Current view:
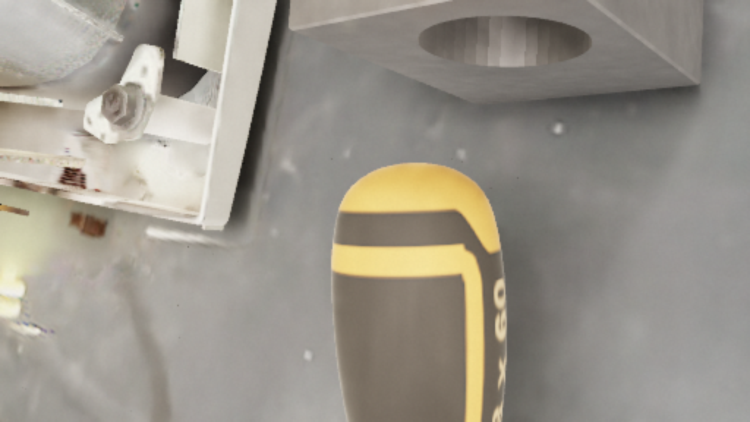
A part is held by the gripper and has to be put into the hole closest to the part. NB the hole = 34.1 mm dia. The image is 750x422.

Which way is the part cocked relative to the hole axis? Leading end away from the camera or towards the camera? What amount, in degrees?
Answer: 8 degrees towards

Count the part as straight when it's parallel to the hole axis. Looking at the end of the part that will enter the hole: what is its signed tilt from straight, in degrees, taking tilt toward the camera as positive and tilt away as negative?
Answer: 8°

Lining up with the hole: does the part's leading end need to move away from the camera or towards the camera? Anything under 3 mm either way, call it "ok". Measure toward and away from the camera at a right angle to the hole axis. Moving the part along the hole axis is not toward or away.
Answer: Away

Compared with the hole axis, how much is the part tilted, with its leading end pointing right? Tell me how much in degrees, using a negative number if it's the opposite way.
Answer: -5

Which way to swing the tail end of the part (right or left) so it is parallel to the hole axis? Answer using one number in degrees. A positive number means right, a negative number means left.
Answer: -5

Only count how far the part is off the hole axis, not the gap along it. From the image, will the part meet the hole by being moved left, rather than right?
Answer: No

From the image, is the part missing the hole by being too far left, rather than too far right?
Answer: Yes
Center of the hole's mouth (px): (503, 43)
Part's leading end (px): (412, 163)
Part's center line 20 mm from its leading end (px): (415, 269)
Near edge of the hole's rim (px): (509, 15)
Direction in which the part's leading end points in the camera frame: [-0.03, -1.00, -0.05]
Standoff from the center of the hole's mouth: 25.8 mm
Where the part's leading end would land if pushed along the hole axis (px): (420, 27)
